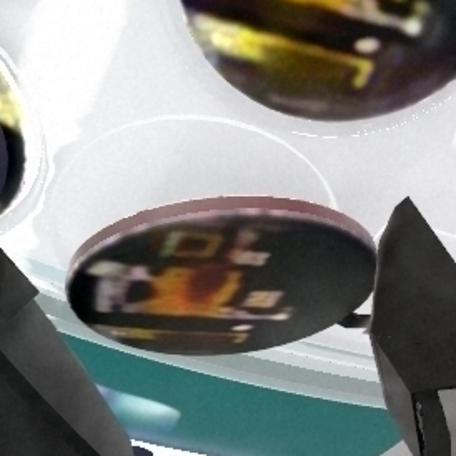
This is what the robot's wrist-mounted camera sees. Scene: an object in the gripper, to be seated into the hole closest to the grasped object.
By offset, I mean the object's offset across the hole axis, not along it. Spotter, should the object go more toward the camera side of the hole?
No
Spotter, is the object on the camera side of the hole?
Yes
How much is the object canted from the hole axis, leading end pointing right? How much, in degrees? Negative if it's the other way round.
-6.1
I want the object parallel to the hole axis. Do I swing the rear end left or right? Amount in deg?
left, 6.1°
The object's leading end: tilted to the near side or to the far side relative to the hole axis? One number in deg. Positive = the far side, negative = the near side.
-13.6
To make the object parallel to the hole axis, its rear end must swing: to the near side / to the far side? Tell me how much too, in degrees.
near side, 13.6°
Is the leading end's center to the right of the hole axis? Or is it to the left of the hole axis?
right
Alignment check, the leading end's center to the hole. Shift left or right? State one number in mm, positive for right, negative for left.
-5.0
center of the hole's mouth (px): (192, 242)
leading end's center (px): (223, 282)
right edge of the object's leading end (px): (372, 270)
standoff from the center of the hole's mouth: 12.2 mm
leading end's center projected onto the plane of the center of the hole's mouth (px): (224, 227)
